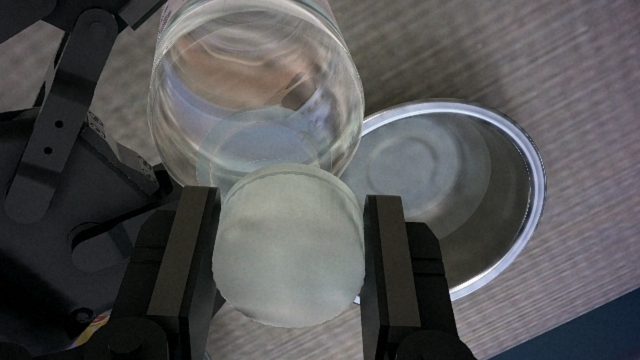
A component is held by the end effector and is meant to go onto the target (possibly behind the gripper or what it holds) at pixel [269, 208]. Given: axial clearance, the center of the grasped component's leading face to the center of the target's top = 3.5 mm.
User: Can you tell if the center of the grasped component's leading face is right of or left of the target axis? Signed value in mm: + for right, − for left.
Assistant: 4.0

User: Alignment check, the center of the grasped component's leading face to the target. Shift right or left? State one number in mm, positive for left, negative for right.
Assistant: 4.0

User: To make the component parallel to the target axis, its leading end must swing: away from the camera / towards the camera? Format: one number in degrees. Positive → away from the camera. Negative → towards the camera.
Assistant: -1

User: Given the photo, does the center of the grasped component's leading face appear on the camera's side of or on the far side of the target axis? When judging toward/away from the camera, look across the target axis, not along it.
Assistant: Far side

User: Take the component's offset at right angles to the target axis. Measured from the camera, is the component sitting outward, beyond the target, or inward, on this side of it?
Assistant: Outward

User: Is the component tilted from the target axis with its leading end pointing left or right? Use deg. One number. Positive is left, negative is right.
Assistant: -9

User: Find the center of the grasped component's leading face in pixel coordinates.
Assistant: (291, 224)

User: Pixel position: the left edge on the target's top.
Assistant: (211, 217)

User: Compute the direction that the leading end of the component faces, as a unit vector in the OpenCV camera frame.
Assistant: [0.02, -0.54, 0.84]

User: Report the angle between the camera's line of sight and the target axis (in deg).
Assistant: 35

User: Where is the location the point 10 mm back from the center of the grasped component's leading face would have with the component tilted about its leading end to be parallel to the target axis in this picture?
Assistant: (296, 254)

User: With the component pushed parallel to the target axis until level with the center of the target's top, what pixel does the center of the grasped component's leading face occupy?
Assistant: (290, 215)
